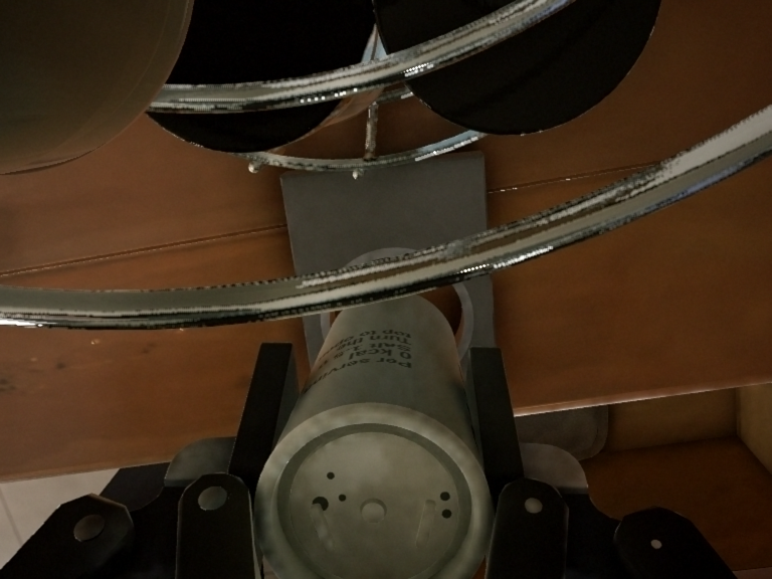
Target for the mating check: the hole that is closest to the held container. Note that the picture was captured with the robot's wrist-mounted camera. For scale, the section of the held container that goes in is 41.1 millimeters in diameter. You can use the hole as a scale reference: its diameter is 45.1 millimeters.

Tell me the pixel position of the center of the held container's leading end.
(391, 351)
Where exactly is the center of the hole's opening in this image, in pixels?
(396, 321)
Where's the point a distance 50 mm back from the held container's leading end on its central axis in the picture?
(385, 414)
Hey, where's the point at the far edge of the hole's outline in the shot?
(389, 382)
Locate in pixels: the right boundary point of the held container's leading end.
(455, 358)
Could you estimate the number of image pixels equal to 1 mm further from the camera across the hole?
2.8
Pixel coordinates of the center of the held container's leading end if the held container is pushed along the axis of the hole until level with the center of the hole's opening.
(393, 335)
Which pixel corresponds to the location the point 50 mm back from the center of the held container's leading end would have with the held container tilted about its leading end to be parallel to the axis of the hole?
(381, 432)
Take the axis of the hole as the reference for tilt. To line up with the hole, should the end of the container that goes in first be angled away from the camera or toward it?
toward
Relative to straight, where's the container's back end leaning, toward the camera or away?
It's leaning toward the camera.
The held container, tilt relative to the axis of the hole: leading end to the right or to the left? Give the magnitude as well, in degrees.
0°
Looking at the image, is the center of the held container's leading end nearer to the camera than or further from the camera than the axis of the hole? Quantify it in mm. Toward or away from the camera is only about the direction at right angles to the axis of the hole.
further, 5 mm
